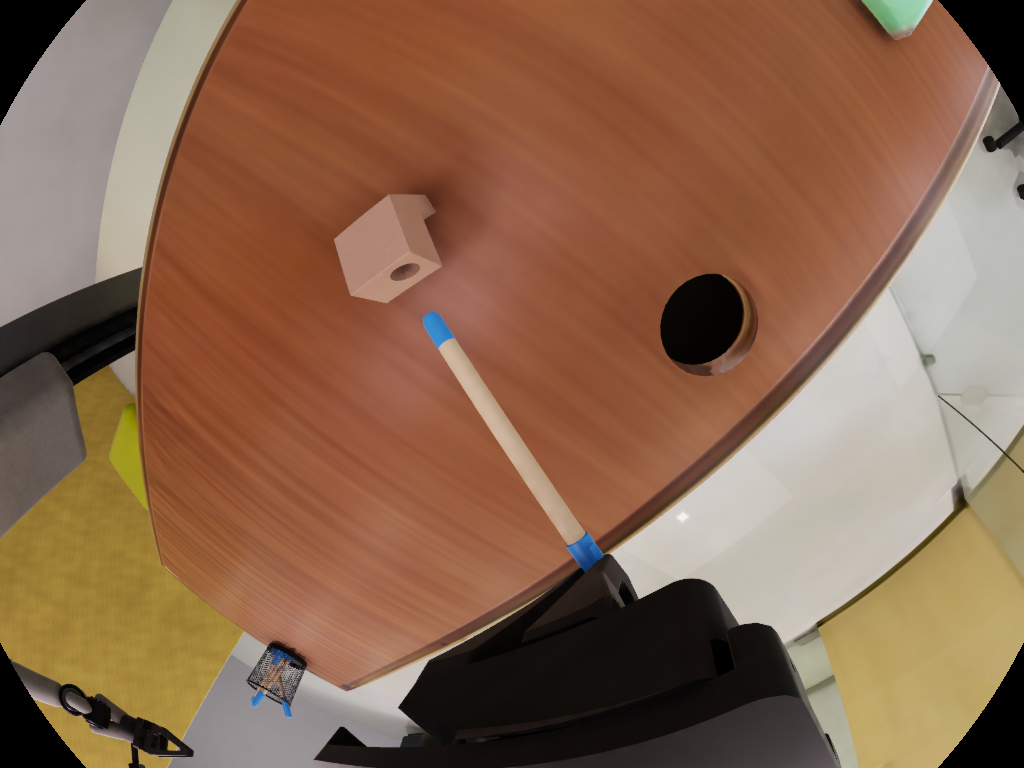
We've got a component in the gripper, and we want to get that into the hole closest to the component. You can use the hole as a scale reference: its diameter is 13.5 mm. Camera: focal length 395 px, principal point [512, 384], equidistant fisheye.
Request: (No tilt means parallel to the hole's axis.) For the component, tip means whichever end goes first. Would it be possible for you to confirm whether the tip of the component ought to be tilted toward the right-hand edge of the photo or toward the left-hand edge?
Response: It ought to be tilted toward the right-hand edge.
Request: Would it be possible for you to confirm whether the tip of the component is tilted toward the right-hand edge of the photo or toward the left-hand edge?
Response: It is tilted toward the left-hand edge.
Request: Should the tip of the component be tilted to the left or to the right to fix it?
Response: The tip should be tilted to the right.
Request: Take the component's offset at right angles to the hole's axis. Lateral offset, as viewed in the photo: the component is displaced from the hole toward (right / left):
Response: Right
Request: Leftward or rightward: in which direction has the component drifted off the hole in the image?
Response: Rightward
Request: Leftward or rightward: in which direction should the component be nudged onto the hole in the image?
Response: Leftward
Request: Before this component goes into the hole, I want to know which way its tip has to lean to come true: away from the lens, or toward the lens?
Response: Toward the lens
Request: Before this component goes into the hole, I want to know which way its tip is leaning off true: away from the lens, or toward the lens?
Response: Away from the lens
